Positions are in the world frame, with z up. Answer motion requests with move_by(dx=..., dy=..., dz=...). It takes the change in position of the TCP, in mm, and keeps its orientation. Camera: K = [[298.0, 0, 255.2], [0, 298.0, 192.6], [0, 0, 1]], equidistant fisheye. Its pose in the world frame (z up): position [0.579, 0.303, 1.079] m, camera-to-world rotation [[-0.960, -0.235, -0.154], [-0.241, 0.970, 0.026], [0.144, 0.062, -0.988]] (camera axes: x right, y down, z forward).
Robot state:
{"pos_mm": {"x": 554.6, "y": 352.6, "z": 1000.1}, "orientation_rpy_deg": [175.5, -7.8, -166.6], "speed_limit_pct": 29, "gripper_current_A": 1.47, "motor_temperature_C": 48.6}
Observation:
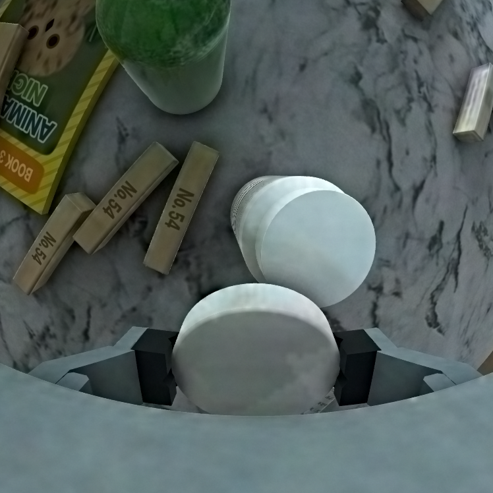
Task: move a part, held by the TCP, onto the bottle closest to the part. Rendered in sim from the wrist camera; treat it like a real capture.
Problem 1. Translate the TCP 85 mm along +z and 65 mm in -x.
move_by(dx=-65.0, dy=0.0, dz=85.0)
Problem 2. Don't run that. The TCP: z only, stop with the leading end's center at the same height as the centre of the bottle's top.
move_by(dx=0.0, dy=0.0, dz=-10.2)
